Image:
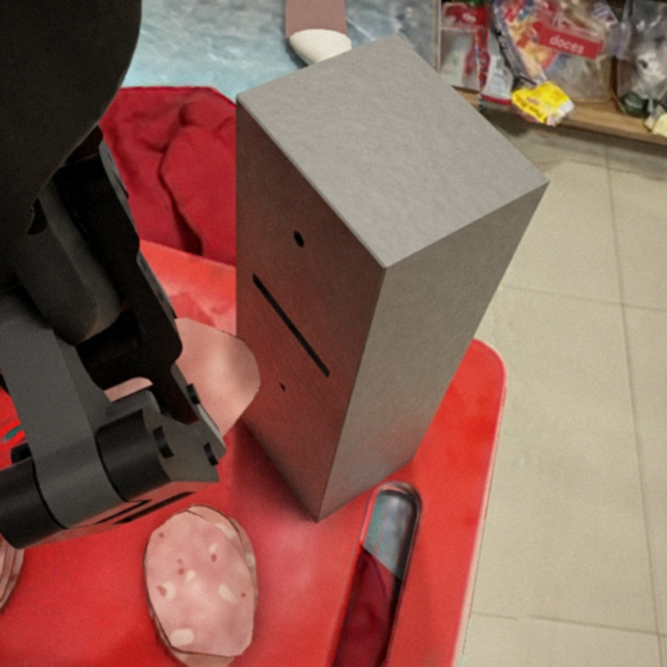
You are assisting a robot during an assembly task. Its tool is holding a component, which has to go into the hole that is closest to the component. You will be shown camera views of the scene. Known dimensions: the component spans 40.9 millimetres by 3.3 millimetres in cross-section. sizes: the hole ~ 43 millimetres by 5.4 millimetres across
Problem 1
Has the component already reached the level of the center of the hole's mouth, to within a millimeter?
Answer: no
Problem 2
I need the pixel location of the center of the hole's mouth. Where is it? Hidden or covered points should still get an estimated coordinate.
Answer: (289, 323)
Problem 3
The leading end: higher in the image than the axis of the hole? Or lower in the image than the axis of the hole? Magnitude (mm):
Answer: lower, 5.1 mm
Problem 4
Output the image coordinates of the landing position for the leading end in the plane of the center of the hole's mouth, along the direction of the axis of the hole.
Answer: (297, 338)
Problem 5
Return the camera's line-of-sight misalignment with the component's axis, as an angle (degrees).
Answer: 73.2 deg
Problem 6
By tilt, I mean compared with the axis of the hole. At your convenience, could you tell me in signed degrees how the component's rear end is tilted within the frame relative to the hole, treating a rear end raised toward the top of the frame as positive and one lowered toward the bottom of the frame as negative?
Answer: +10.2°
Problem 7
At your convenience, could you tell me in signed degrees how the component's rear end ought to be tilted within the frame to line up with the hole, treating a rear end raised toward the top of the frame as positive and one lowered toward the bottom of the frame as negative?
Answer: -10.2°
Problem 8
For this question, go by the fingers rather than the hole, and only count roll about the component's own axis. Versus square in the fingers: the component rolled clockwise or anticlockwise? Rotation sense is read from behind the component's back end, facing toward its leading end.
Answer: clockwise
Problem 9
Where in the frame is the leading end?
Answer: (256, 360)
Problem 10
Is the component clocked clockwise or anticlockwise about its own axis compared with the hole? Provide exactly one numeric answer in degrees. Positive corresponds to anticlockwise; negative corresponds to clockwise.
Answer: -18.0
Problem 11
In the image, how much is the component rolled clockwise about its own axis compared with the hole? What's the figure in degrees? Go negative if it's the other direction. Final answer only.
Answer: 18.0
